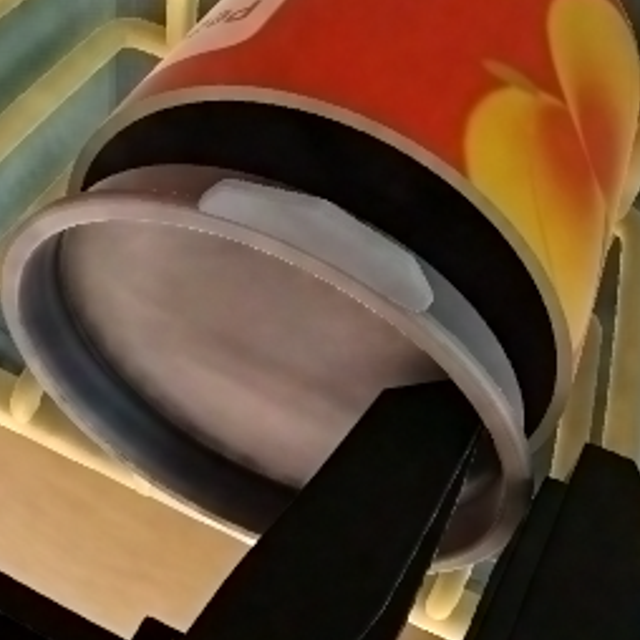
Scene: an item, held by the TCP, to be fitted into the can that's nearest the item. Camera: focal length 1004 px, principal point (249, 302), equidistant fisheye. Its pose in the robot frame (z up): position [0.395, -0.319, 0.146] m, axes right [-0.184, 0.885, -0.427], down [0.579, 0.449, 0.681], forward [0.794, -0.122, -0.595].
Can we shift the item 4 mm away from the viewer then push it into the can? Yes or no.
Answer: No. That move goes the wrong way. Swing the item's rear end 4 degrees toward the viewer, pivoting on its leading end. Shift the item 4 mm toward the viewer. Then slide it straight in.
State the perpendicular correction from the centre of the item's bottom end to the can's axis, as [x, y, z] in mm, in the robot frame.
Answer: [-3.8, 0.3, 0.0]
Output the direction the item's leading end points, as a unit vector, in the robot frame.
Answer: [-0.06, -0.01, -1.00]
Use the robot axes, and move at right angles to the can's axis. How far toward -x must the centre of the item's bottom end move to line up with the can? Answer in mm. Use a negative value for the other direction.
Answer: 4
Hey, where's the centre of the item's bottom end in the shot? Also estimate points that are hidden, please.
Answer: (277, 360)
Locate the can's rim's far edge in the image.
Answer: (236, 431)
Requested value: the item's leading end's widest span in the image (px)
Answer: 508 px
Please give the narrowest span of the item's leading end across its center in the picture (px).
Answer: 272 px
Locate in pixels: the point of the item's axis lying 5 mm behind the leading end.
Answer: (259, 394)
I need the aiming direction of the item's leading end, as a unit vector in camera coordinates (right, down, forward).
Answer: [0.43, -0.72, 0.55]
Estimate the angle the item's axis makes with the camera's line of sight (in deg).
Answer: 59 degrees
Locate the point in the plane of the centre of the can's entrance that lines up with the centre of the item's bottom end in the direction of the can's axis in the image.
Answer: (292, 335)
